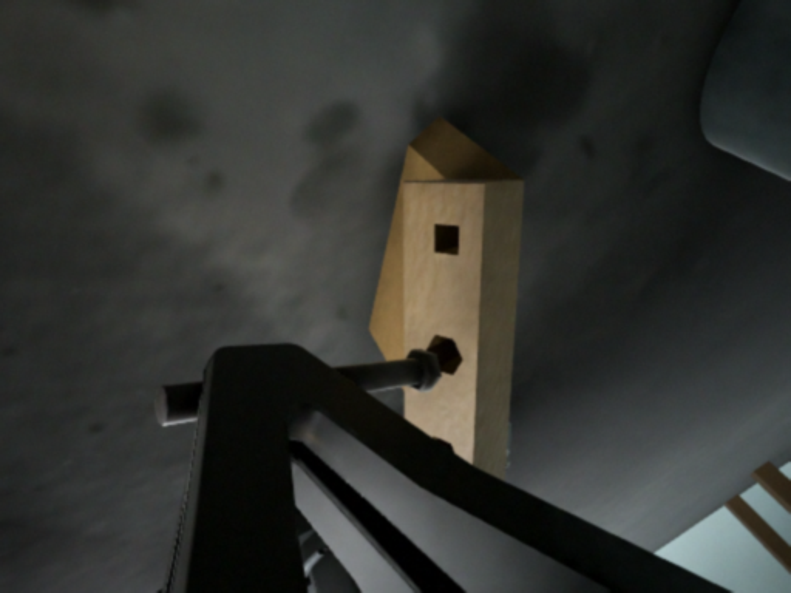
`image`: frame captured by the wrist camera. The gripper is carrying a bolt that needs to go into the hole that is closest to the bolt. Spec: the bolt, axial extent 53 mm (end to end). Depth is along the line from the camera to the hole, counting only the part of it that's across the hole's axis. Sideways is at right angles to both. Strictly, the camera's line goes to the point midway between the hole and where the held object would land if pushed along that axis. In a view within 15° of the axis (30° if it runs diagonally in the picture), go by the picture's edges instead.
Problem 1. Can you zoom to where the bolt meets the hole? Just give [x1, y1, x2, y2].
[300, 270, 500, 470]
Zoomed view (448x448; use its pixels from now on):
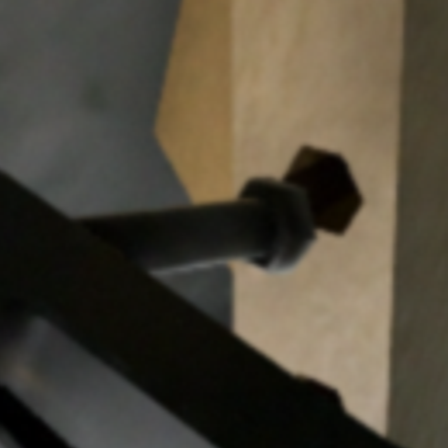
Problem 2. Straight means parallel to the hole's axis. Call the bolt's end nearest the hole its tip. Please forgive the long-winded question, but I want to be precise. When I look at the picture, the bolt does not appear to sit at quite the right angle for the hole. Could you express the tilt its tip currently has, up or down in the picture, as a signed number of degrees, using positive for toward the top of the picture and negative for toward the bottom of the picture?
-15°
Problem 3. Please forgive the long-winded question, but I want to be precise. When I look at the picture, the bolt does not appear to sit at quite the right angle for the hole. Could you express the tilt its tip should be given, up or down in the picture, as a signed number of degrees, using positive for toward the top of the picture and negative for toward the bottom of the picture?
+15°
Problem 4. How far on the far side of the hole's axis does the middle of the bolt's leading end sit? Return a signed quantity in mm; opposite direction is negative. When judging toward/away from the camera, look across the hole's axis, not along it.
-3.7
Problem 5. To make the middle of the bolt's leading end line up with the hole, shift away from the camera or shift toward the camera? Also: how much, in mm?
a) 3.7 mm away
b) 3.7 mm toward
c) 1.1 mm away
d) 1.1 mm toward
a
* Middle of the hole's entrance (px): (321, 190)
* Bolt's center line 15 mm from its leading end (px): (167, 238)
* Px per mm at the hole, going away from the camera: 7.2
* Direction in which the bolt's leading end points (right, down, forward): [0.74, 0.02, 0.68]
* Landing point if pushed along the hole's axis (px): (350, 186)
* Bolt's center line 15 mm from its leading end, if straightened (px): (183, 281)
